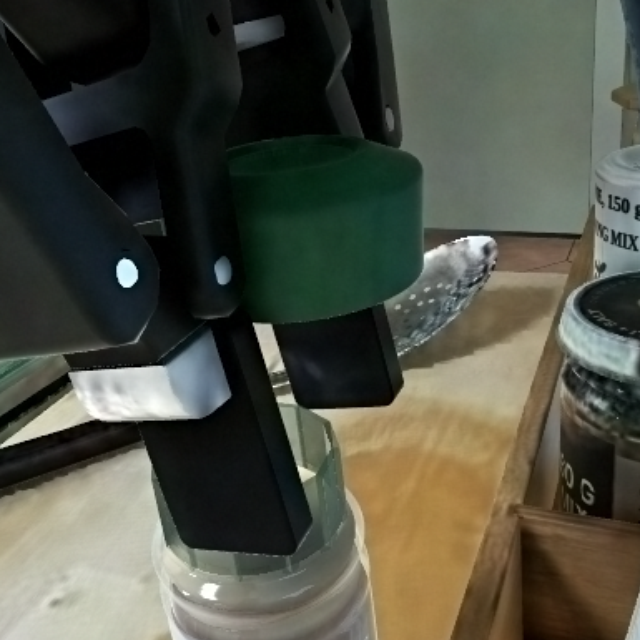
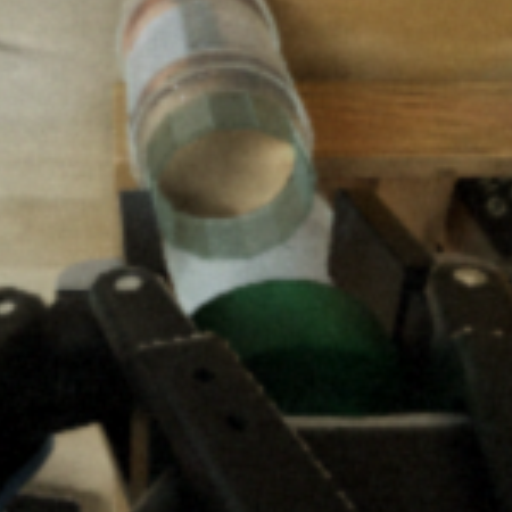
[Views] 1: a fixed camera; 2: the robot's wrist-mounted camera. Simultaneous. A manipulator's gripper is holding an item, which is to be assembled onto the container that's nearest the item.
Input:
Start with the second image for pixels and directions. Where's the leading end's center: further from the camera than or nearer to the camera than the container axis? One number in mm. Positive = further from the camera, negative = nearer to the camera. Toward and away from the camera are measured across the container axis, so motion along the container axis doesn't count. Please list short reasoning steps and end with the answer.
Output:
The second image: leading end at (273, 362), container at (231, 196)
The first image: leading end at (297, 272), container at (243, 449)
Let g be the gap along the axis, d the offset away from the second image's camera, and s the offset to the right in the second image
s ≈ 0.3 mm
In the second image it looks 30.6 mm out along the axis: 0.57 g + 0.82 d = 30.6
In the first image it looks 26.2 mm out along the axis: 0.84 g - 0.15 d + 0.52 s = 26.2
Solving: g = 33.5 mm, d = 14.0 mm
Final answer: 14.0
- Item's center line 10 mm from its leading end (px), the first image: (290, 213)
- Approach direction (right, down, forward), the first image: [0.15, 0.92, 0.37]
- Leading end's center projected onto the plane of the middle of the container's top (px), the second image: (245, 247)
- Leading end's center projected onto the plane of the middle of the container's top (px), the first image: (320, 447)
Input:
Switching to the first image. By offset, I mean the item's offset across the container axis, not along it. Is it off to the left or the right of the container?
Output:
right
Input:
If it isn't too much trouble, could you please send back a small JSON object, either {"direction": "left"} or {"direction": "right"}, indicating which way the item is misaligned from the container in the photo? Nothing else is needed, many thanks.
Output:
{"direction": "right"}
